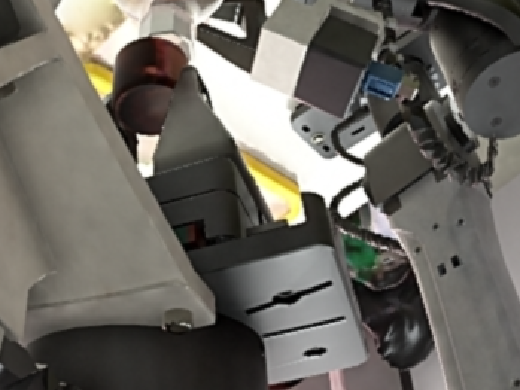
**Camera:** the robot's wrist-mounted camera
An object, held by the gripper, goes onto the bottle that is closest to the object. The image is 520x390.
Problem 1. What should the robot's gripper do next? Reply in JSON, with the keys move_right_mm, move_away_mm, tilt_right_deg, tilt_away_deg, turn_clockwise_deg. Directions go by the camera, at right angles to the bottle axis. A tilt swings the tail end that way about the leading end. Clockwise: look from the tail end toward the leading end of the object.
{"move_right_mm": 5.3, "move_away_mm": 0.2, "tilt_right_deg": -2, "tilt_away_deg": -4, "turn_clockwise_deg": 0}
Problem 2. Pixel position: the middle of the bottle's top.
[166, 54]
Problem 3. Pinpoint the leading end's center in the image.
[151, 66]
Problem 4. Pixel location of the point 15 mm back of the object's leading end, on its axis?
[151, 94]
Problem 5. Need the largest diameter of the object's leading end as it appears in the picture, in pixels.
75
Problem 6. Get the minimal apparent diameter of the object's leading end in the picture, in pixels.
57
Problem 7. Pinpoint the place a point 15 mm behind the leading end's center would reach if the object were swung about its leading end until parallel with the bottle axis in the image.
[149, 91]
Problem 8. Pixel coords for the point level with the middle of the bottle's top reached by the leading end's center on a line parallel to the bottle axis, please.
[152, 53]
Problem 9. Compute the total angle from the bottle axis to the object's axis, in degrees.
5
